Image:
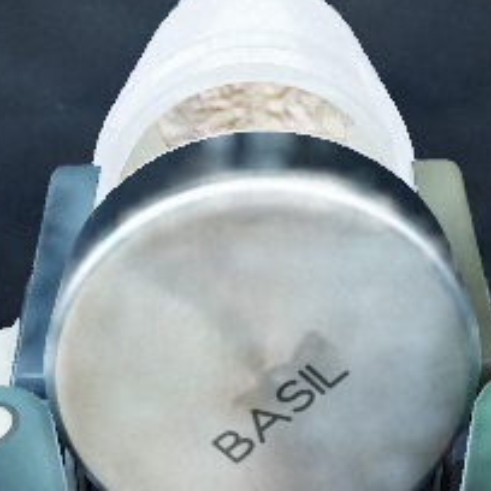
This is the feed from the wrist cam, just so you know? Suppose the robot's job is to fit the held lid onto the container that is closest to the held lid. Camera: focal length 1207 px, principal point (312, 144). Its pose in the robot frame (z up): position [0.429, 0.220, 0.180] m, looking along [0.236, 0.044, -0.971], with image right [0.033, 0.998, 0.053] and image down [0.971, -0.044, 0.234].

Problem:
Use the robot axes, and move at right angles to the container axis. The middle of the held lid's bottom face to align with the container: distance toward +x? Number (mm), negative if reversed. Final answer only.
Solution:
-6
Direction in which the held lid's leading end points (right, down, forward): [-0.06, -0.38, 0.92]
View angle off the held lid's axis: 30.4 deg
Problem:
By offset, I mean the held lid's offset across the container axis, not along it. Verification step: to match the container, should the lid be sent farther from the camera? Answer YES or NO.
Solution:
NO
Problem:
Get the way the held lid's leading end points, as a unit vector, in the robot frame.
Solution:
[-0.16, 0.00, -0.99]
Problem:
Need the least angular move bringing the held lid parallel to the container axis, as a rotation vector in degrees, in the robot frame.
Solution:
[0, -9, 0]
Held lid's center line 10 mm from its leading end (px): (264, 361)
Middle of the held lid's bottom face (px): (262, 311)
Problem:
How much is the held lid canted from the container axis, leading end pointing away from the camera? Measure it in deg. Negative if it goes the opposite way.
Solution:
-9.0
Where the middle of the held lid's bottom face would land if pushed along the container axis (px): (260, 270)
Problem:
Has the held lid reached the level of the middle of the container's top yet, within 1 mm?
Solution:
No
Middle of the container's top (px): (255, 221)
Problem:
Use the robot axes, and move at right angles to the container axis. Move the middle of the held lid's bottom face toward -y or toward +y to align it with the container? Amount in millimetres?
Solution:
0 mm
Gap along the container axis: 13 mm
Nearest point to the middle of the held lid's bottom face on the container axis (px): (256, 257)
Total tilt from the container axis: 9.0 deg
